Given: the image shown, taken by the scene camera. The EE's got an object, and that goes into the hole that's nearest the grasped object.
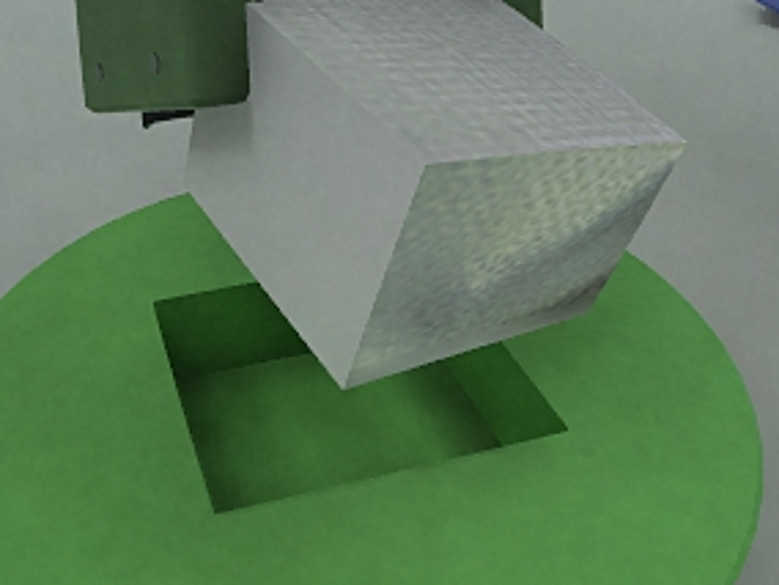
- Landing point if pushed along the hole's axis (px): (384, 355)
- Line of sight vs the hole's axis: 50.7°
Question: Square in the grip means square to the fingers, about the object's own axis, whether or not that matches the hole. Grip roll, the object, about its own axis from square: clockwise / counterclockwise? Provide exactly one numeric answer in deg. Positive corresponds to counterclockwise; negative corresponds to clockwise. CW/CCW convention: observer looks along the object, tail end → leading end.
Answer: -2.8
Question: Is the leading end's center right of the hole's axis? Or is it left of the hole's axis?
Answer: Right
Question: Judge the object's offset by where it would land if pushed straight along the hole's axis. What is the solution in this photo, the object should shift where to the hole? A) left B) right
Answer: A
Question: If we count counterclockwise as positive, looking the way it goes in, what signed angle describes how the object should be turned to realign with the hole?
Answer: -16.0°
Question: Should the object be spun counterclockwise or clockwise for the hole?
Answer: Clockwise
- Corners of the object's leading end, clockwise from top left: (184, 183), (428, 149), (586, 314), (331, 394)
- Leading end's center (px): (389, 245)
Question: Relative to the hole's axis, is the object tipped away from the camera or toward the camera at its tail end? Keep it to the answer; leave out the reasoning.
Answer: Toward
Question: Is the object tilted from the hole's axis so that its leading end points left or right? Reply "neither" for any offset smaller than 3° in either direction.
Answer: Left
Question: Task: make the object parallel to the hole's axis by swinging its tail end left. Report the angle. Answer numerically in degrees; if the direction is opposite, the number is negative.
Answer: 14.2
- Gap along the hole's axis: 13.3 mm
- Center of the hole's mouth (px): (341, 358)
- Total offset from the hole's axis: 4.5 mm
